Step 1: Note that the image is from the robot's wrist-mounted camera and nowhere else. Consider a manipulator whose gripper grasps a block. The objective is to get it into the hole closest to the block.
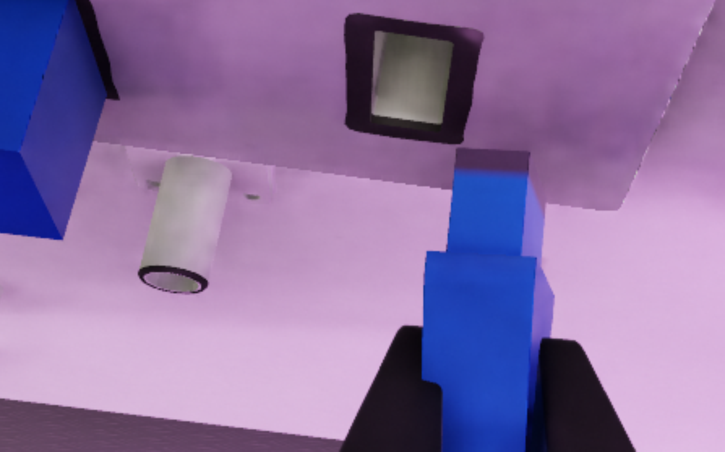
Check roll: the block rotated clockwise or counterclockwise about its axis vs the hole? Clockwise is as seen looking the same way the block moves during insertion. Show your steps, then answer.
Across its leading end, its midline runs from (469, 172) to (538, 176)
Matched to the hole, that would run from (469, 170) to (538, 177)
So it's rolled about 11° counterclockwise
Answer: Counterclockwise

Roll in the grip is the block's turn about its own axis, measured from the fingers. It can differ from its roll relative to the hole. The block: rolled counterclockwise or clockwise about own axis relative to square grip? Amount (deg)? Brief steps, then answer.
Across its leading end, its midline runs from (469, 172) to (538, 176)
Square in the fingers, that would run from (469, 170) to (538, 177)
So it's rolled about 14° counterclockwise
Answer: 14° counterclockwise

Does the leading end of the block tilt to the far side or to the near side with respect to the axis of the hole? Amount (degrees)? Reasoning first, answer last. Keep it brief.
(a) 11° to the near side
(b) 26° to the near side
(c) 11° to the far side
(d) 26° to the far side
If it were straight, the block would be seen about 66° from end-on
It's seen about 77° from end-on
Its back end leans 77 - 66 = 11° to the far side, so its leading end points to the near side
Answer: a
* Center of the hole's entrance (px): (409, 84)
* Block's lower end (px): (504, 174)
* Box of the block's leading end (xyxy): [456, 147, 546, 197]
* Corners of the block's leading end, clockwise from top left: (456, 147), (529, 151), (546, 197), (481, 194)
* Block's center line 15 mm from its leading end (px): (490, 334)
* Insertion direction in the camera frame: [0.09, -0.87, 0.48]
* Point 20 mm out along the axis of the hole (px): (378, 279)
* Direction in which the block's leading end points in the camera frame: [0.07, -0.95, 0.31]
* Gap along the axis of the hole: 8.2 mm
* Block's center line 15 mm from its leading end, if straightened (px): (486, 326)
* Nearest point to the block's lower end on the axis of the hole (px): (397, 161)
